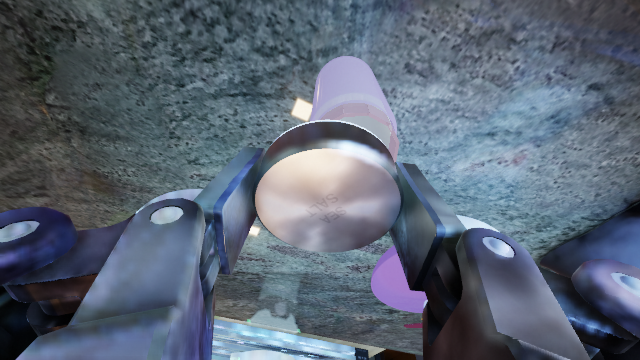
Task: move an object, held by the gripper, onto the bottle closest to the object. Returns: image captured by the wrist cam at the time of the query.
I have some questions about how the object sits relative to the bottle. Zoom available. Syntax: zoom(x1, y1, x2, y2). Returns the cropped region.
zoom(200, 10, 440, 250)
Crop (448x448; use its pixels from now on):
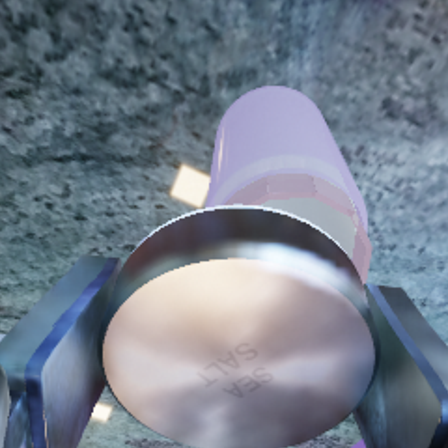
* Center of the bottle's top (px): (288, 267)
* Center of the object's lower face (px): (237, 318)
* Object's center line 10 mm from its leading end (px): (237, 356)
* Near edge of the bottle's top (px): (286, 190)
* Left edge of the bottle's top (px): (208, 274)
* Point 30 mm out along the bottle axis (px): (301, 356)
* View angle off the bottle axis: 33°
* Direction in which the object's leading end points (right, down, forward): [0.03, -0.63, 0.78]
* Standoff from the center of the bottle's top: 26.9 mm
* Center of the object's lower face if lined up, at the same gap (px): (299, 344)
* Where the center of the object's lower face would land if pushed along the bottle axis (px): (238, 244)
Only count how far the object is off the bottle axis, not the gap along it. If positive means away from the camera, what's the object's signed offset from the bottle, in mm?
-7.4 mm
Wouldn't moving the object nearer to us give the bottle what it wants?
No
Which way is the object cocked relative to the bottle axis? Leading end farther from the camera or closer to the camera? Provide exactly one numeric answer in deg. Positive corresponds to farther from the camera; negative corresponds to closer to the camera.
0
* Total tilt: 0°
